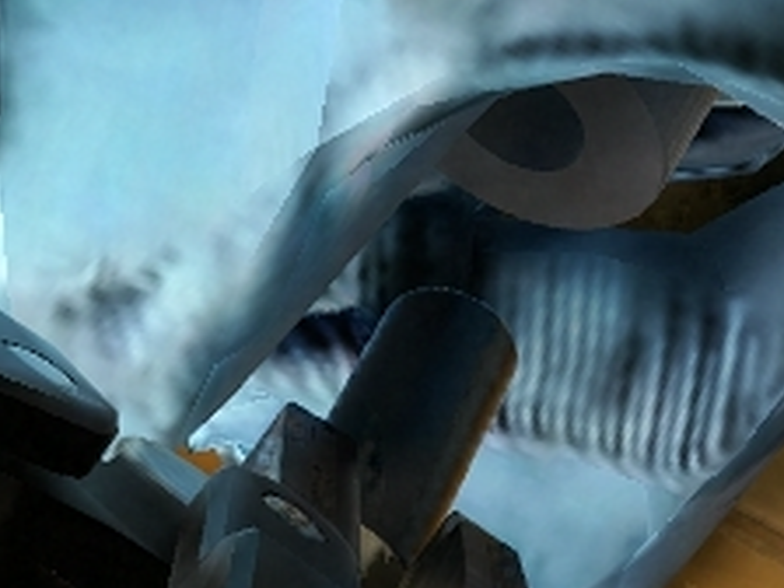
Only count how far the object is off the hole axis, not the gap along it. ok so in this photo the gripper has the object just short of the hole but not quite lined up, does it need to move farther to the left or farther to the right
farther to the left

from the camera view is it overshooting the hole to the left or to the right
to the right

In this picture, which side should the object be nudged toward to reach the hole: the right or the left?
It should be nudged toward the left.

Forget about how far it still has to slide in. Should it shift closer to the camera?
No

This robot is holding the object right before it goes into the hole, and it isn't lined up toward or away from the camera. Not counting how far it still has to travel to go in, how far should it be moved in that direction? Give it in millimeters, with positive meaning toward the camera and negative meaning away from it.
-3 mm

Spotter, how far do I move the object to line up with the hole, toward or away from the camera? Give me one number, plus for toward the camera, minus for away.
-3 mm

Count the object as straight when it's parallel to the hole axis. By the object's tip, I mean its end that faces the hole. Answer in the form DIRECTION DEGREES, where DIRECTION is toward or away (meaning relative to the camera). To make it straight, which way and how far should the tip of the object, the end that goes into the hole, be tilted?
toward 15

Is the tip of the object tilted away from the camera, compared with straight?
Yes

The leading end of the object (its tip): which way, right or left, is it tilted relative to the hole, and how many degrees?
Left, 3°

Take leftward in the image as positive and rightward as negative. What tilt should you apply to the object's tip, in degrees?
-3°
